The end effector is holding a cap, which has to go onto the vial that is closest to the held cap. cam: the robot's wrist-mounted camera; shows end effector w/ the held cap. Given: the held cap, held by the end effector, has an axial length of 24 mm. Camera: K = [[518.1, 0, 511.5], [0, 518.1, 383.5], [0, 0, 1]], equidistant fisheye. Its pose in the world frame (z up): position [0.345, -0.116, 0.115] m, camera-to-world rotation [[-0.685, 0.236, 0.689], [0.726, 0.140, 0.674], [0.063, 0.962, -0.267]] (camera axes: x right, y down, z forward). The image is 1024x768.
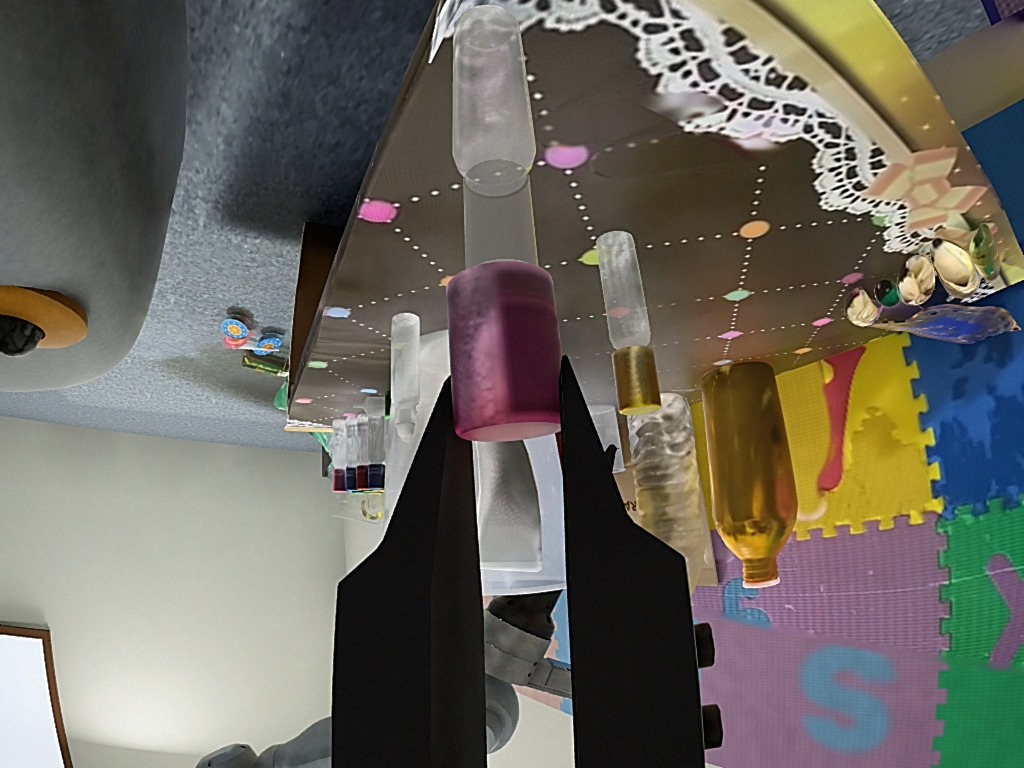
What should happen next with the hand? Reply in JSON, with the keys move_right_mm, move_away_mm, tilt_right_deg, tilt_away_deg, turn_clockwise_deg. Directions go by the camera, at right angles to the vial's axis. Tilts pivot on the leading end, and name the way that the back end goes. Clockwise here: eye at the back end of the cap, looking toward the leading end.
{"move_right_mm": 0.6, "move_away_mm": 5.5, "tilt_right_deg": -2, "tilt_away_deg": 0, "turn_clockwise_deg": 0}
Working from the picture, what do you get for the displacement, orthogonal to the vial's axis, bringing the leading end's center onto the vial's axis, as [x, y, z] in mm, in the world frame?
[3.5, 4.2, 0.0]
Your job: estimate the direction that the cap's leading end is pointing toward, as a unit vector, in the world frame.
[0.02, -0.01, -1.00]
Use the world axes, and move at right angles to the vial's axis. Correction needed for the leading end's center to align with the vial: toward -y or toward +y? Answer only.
+y
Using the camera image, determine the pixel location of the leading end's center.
(499, 286)
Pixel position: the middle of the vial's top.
(502, 276)
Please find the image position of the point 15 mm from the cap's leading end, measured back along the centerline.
(507, 376)
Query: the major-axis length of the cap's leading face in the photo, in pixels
106
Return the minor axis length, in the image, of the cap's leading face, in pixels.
48
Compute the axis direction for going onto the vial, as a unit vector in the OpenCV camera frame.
[-0.06, -0.96, 0.27]
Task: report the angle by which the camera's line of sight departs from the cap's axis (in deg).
63
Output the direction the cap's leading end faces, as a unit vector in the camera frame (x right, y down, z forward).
[-0.09, -0.96, 0.27]
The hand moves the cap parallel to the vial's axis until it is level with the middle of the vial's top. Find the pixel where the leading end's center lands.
(497, 261)
